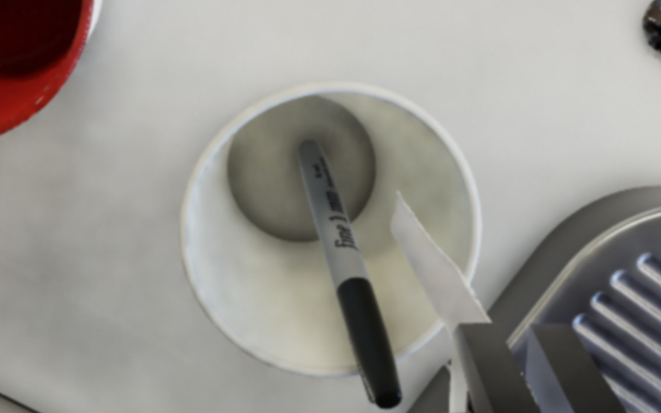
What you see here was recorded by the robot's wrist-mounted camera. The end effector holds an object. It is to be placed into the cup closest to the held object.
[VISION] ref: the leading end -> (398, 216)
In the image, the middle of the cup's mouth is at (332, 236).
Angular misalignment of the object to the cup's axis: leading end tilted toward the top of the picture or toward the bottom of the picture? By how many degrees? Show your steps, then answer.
Leading end at (398, 216)
50 mm back along its center line: (418, 251)
If it were straight, that would be at (432, 257)
The difference has a component of 6.5 px toward the top of the picture
At about 3.94 px/mm, that's 6.5 / 3.94 = 1.6 mm
Its back end leans asin(1.6 / 50) = 2° that way, so its leading end points toward the bottom of the picture
Answer: Down, 2°
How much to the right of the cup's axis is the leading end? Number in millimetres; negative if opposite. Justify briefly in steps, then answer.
Leading end at (398, 216), cup at (332, 236)
Gap along the axis ≈ 0.9 mm
Pushed straight in, it lands at (397, 215)
Its miss has a component of 65.0 px right
Scale that way ≈ 3.4 px/mm
Offset = 65.0 / 3.4 = 19.1 mm
Answer: 19.1
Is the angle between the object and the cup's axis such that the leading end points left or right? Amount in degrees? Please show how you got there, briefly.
Leading end at (398, 216)
50 mm back along its center line: (418, 251)
If it were straight, that would be at (432, 257)
The difference has a component of 13.7 px left
At about 4.0 px/mm, that's 13.7 / 4.0 = 3.4 mm
Its back end leans asin(3.4 / 50) = 4° that way, so its leading end points right
Answer: Right, 4°
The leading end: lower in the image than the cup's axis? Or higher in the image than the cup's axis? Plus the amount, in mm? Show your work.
Leading end at (398, 216), cup at (332, 236)
Gap along the axis ≈ 0.9 mm
Pushed straight in, it lands at (397, 215)
Its miss has a component of 19.9 px toward the top of the picture
Scale that way ≈ 3.35 px/mm
Offset = 19.9 / 3.35 = 5.9 mm
Answer: Higher, 5.9 mm
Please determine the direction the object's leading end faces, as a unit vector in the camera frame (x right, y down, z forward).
[-0.01, -0.26, 0.97]
